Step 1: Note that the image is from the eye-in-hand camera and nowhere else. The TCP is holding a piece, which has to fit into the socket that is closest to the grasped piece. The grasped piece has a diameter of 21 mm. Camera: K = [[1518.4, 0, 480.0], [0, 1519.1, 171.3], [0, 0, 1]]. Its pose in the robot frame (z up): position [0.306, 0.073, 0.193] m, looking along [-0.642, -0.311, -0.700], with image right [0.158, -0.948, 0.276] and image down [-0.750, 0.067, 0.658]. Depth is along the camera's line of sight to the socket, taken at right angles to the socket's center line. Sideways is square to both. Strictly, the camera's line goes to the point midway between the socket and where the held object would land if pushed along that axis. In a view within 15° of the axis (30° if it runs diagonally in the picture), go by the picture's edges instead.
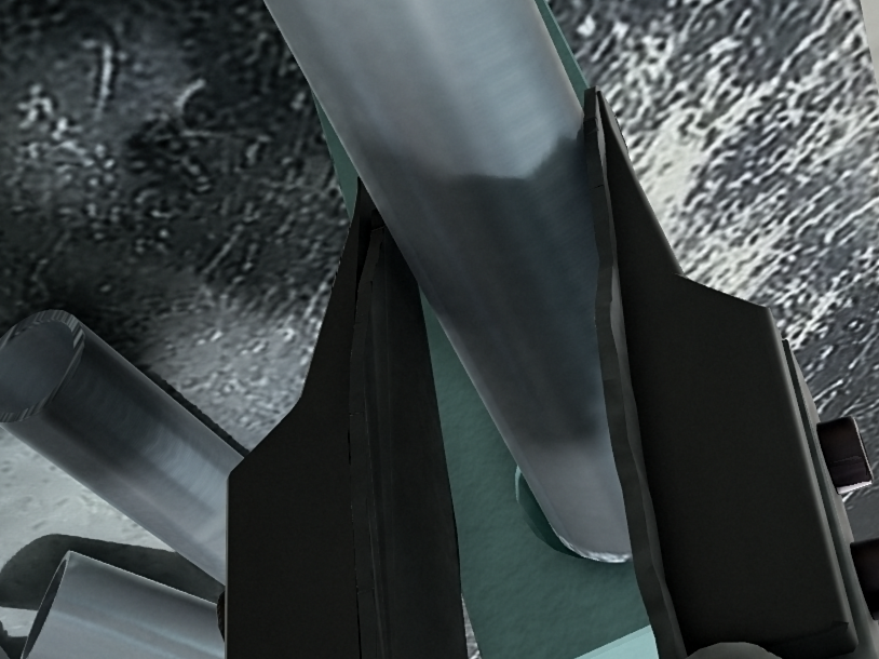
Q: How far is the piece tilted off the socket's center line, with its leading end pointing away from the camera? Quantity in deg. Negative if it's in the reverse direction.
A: -15
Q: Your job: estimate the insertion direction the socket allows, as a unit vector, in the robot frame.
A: [-0.86, -0.50, 0.00]
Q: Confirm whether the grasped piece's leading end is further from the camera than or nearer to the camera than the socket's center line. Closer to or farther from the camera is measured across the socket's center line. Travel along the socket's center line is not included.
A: nearer
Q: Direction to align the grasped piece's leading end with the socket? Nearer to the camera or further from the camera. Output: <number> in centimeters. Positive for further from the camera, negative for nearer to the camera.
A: 0.56
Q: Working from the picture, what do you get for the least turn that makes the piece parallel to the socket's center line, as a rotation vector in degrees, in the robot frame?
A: [8, -13, 1]
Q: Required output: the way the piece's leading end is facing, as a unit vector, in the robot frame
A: [-0.84, -0.47, 0.26]
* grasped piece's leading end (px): (639, 483)
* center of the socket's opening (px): (607, 467)
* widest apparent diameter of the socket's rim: 197 px
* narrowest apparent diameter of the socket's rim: 169 px
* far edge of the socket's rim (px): (567, 397)
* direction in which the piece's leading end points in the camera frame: [0.38, 0.77, 0.51]
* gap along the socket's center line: 0.29 cm
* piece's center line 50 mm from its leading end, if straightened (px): (482, 206)
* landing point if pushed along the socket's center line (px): (646, 496)
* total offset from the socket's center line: 0.60 cm
